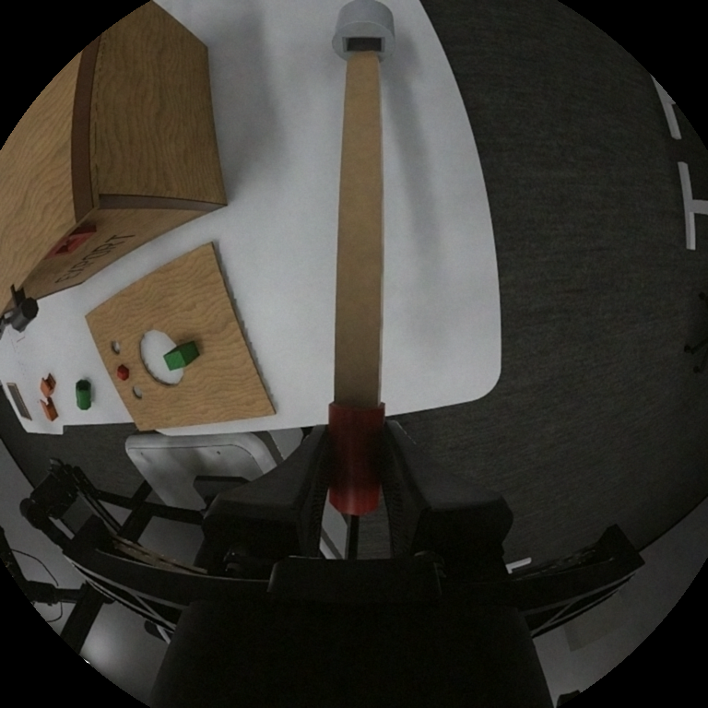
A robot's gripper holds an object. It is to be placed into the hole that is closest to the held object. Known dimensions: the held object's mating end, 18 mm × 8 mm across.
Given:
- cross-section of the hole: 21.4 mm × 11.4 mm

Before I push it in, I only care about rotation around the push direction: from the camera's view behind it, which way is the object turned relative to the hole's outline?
Counterclockwise
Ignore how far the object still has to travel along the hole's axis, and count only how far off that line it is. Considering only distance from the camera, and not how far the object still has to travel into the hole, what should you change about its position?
Move it closer to the camera
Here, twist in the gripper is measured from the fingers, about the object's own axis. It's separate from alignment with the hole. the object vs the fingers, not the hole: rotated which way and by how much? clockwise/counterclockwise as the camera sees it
counterclockwise, 13°
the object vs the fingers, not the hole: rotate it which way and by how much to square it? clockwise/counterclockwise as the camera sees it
clockwise, 13°
